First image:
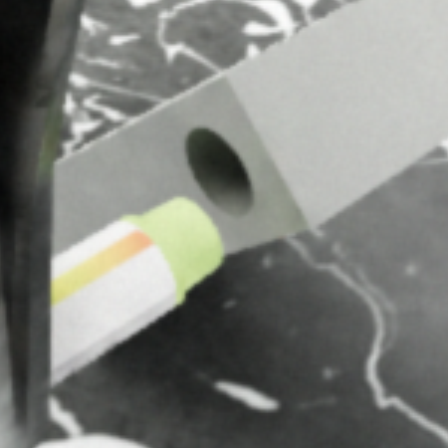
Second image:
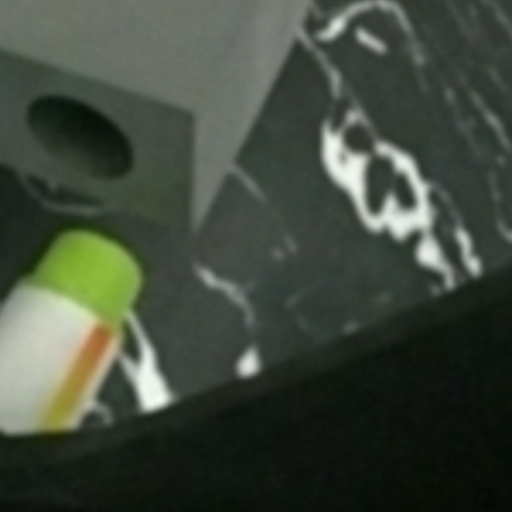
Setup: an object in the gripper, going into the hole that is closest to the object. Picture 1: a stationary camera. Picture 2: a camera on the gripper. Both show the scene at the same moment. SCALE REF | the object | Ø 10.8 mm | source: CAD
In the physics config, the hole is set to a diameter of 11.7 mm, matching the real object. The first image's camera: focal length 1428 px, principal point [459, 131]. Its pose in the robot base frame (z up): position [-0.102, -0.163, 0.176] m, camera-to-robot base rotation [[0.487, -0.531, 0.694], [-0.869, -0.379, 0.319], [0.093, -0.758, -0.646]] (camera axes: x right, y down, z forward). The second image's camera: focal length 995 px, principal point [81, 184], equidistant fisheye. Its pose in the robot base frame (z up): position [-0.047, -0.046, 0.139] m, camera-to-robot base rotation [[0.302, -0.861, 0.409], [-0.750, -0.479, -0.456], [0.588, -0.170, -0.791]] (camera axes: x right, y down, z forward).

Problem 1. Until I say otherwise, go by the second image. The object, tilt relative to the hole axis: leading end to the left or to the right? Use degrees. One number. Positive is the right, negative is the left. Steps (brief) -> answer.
Leading end at [100, 259]
10 mm back along its center line: [50, 346]
If it were straight, that would be at [50, 346]
The difference has a component of 0.7 px to the right
At about 11.21 px/mm, that's 0.7 / 11.21 = 0.1 mm
Its tail end leans asin(0.1 / 10) = 1° that way, so its leading end points to the left
Answer: -1

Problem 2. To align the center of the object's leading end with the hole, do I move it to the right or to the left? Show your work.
Leading end at [100, 259], hole at [79, 138]
Gap along the axis ≈ 9.5 mm
Pushed straight in, it lands at [143, 184]
Its miss has a component of 78.0 px to the right
Scale that way ≈ 10.25 px/mm
Offset = 78.0 / 10.25 = 7.6 mm
Answer: left

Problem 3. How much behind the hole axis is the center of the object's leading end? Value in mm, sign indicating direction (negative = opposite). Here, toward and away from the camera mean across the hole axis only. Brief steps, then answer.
The second image: leading end at [100, 259], hole at [79, 138]
The first image: leading end at [197, 231], hole at [219, 172]
Let g be the gap along the axis, d the offset away from the second image's camera, and s the offset to the right in the second image
s ≈ 7.6 mm
In the second image it looks 8.5 mm out along the axis: 0.85 g + 0.53 d - 0.02 s = 8.5
In the first image it looks 4.3 mm across the axis (down is positive): 0.91 d + 0.42 s = 4.3
Solving: g = 9.4 mm, d = 1.2 mm
Answer: 1.2

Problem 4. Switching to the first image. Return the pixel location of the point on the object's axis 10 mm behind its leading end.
[124, 277]

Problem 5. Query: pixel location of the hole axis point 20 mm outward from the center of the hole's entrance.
[76, 257]

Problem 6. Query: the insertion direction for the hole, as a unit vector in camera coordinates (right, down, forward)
[0.66, -0.44, 0.61]

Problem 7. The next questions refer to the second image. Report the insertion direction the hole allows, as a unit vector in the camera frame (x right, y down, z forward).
[0.45, -0.74, 0.50]

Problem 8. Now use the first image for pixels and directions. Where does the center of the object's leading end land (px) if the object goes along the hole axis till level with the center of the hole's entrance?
[262, 191]
